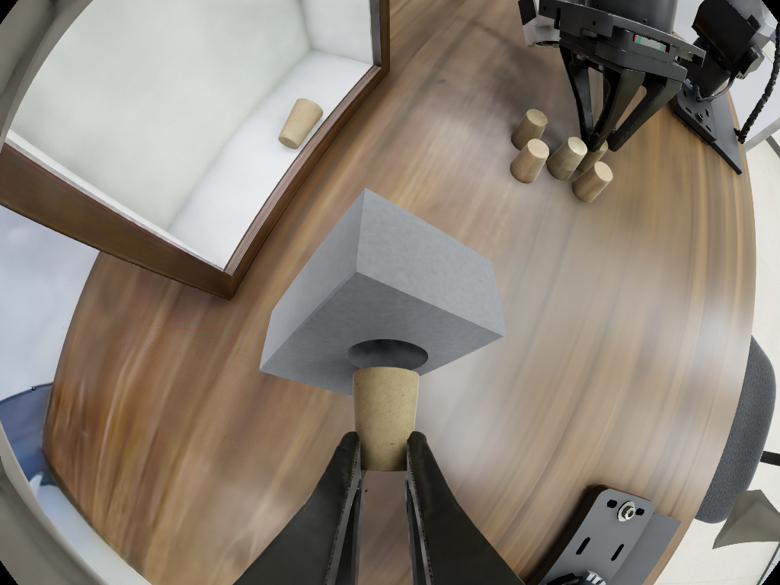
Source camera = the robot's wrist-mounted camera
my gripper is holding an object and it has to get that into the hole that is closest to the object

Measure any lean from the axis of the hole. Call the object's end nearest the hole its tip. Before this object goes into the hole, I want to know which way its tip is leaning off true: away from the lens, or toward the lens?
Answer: Toward the lens
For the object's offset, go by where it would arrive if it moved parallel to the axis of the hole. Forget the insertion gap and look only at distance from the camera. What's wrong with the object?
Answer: Too far from the camera.
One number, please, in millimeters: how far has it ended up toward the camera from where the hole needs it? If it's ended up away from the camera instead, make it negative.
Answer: -3 mm
